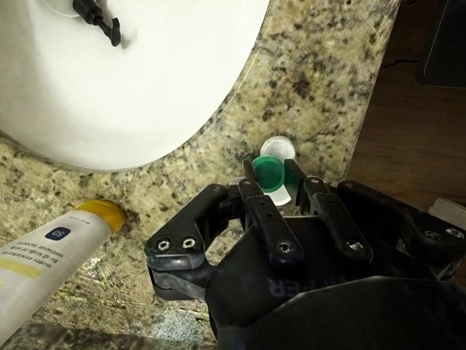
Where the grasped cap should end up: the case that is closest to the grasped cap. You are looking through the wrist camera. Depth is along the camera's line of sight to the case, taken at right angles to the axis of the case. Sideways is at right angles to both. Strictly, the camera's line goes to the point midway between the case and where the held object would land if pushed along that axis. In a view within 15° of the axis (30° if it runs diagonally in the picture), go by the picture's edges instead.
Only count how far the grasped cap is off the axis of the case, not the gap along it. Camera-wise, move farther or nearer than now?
Nearer

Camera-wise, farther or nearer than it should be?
Farther

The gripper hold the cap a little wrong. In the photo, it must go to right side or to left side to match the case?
Right side
